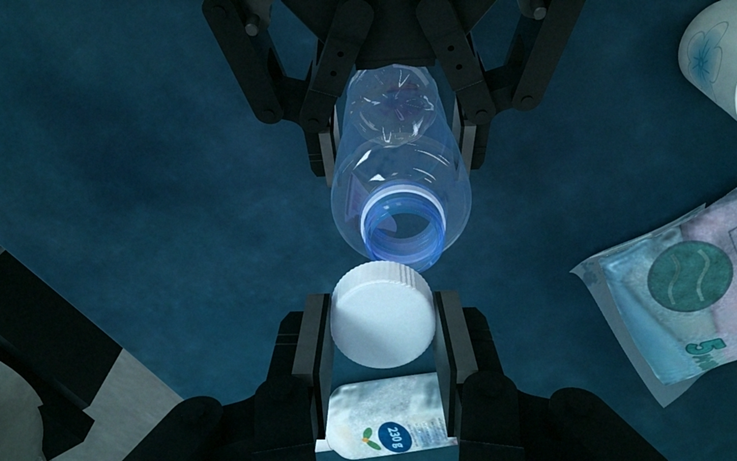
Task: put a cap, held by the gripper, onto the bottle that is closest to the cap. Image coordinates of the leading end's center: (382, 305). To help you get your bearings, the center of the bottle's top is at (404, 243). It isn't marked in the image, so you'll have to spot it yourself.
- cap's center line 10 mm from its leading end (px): (382, 324)

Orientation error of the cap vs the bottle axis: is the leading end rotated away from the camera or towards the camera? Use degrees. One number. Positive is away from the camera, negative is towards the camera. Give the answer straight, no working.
4

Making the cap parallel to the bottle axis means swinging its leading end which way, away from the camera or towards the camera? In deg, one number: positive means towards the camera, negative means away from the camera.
4
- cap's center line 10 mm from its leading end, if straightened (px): (382, 325)

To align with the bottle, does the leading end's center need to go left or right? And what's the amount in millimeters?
right, 8.5 mm

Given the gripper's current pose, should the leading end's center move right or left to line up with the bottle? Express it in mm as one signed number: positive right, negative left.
8.5

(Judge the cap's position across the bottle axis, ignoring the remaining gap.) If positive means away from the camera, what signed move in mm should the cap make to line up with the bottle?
-3.9 mm

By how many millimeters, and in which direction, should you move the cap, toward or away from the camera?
3.9 mm toward the camera

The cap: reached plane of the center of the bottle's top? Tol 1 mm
no
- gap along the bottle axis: 29.8 mm

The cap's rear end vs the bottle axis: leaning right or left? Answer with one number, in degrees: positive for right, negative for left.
1
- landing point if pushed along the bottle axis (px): (381, 254)
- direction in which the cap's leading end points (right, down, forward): [0.00, -0.43, 0.90]
